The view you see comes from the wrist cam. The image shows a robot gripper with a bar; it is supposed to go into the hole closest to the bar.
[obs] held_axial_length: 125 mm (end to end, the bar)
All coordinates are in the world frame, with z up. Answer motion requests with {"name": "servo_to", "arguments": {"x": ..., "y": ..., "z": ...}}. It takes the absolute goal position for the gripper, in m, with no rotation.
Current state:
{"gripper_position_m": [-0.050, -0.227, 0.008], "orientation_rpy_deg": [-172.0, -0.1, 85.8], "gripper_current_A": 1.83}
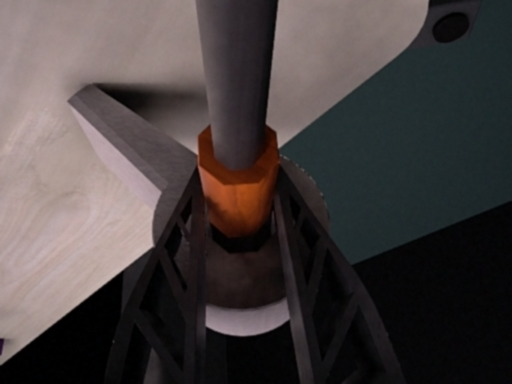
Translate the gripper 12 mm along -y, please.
{"name": "servo_to", "arguments": {"x": -0.050, "y": -0.239, "z": 0.008}}
